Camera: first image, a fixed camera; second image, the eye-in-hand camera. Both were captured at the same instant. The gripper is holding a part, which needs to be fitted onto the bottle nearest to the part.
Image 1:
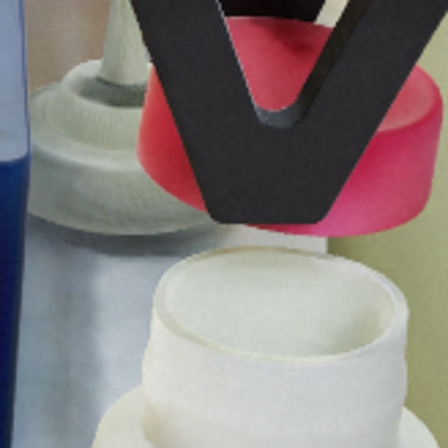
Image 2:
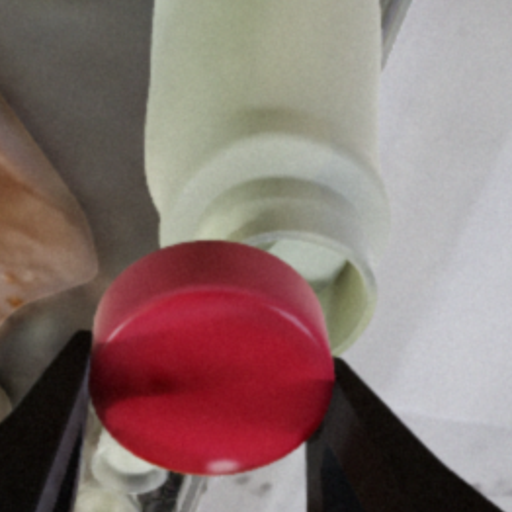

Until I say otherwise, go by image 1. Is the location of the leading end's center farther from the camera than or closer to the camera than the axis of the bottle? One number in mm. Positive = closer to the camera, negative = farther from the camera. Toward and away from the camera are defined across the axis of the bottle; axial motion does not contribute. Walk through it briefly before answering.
Image 1: leading end at x=283, y=170, bottle at x=281, y=301
Image 2: leading end at x=207, y=338, bottle at x=283, y=307
Let g be the gap along the axis, d the offset away from image 1's camera, and s the offset to the right in image 1
s ≈ -1.3 mm
In image 1 it looks 16.9 mm out along the axis: 0.89 g + 0.45 d = 16.9
In image 2 it looks -13.0 mm across the axis (right is positive): -0.89 d + 0.46 s = -13.0
Solving: g = 11.9 mm, d = 13.9 mm
Answer: -13.9
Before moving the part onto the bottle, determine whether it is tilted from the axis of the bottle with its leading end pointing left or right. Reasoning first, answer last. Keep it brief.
Leading end at x=283, y=170
10 mm back along its center line: x=295, y=100
If it were straight, that would be at x=289, y=100
The difference has a component of 6.4 px right
At about 7.82 px/mm, that's 6.4 / 7.82 = 0.8 mm
Its back end leans asin(0.8 / 10) = 5° that way, so its leading end points left
Answer: Left
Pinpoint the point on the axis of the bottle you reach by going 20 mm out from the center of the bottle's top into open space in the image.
x=294, y=160
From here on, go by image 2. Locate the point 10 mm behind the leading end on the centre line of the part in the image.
x=209, y=377
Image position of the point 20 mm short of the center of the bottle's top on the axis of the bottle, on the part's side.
x=294, y=387
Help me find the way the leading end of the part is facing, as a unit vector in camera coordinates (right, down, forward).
[0.06, -0.55, 0.83]
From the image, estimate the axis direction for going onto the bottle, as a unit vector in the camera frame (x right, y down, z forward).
[0.06, -0.62, 0.78]
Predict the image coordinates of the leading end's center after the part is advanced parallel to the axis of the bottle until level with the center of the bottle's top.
x=206, y=294
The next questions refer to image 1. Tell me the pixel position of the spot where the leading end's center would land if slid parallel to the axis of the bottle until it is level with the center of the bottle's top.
x=275, y=252
